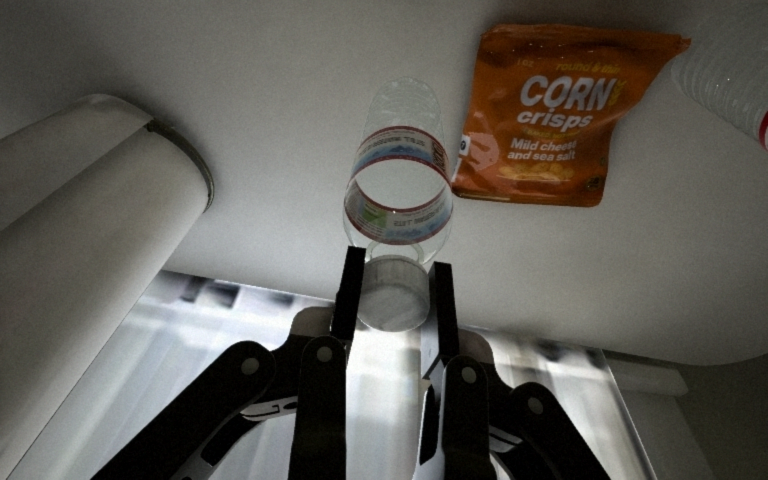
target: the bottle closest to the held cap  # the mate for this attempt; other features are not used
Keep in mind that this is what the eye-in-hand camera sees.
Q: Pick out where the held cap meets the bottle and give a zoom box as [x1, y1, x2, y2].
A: [280, 120, 500, 340]
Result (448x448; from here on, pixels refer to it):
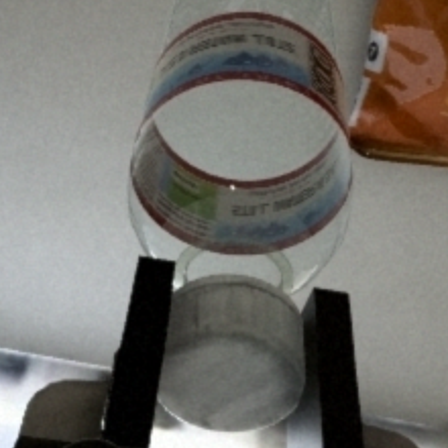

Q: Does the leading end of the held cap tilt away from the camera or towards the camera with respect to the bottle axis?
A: away

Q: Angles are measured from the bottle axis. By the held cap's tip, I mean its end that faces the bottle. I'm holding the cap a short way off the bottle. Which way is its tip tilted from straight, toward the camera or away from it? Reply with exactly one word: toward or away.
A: away

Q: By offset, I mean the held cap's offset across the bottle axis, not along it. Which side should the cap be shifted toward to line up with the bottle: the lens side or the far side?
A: the far side

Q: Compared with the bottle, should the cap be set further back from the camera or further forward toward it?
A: Further back
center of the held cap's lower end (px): (230, 329)
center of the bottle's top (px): (233, 281)
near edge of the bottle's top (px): (236, 237)
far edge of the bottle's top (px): (230, 320)
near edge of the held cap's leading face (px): (233, 273)
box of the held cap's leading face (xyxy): [157, 273, 303, 377]
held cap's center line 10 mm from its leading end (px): (228, 368)
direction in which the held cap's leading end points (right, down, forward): [0.05, -0.62, 0.79]
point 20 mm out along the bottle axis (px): (228, 346)
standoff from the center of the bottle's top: 30.6 mm
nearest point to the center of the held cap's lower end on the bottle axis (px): (226, 386)
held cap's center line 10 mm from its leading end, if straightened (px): (227, 371)
